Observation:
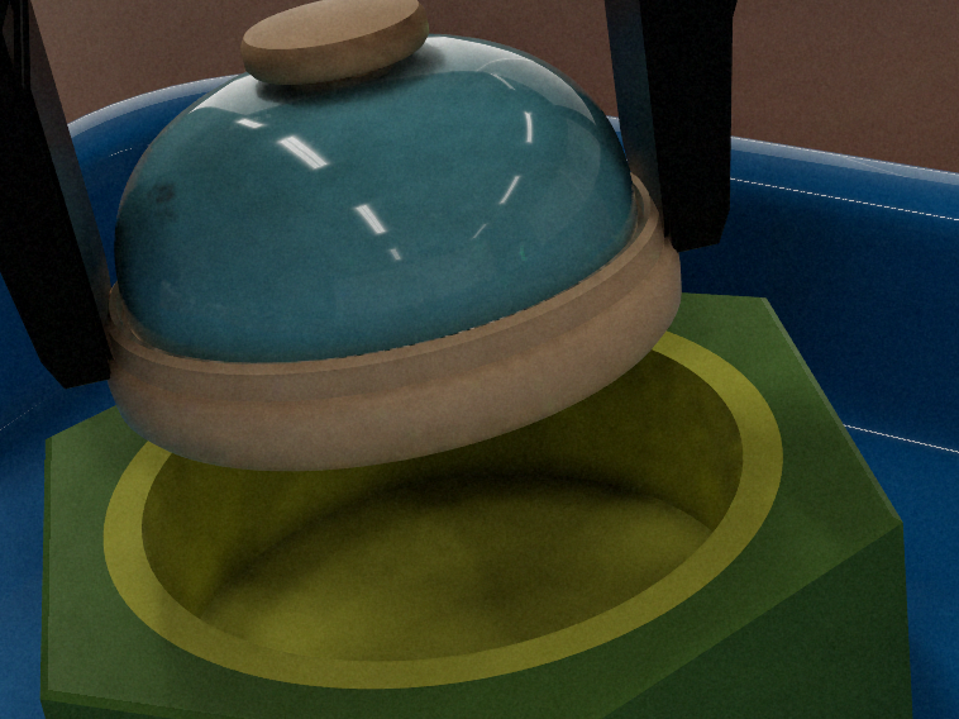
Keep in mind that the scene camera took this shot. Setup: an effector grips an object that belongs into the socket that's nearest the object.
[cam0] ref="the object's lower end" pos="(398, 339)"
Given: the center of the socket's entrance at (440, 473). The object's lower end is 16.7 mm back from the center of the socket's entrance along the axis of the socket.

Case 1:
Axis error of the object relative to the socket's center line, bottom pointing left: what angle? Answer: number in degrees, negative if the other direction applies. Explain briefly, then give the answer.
Bottom at (398, 339)
30 mm back along its center line: (347, 95)
If it were straight, that would be at (358, 103)
The difference has a component of 10.1 px left
At about 9.03 px/mm, that's 10.1 / 9.03 = 1.1 mm
Its back end leans asin(1.1 / 30) = 2° that way, so its bottom points right
Answer: -2
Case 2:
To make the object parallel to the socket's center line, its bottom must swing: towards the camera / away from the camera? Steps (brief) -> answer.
Bottom at (398, 339)
30 mm back along its center line: (347, 95)
If it were straight, that would be at (358, 103)
The difference has a component of 11.0 px away from the camera
At about 3.45 px/mm, that's 11.0 / 3.45 = 3.2 mm
Its back end leans asin(3.2 / 30) = 6° that way, so its bottom points towards the camera
Answer: away
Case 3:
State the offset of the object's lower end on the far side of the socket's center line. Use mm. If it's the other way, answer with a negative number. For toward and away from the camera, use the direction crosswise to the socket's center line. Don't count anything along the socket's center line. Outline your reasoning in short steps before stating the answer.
Bottom at (398, 339), socket at (440, 473)
Gap along the axis ≈ 16.7 mm
Pushed straight in, it lands at (419, 460)
Its miss has a component of 16.7 px away from the camera
Scale that way ≈ 4.44 px/mm
Offset = 16.7 / 4.44 = 3.8 mm
Answer: 3.8
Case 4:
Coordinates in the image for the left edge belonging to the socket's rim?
(141, 524)
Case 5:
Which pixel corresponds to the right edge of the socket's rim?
(736, 422)
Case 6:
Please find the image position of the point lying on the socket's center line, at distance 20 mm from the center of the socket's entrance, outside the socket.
(415, 326)
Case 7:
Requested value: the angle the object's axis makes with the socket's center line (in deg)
6°
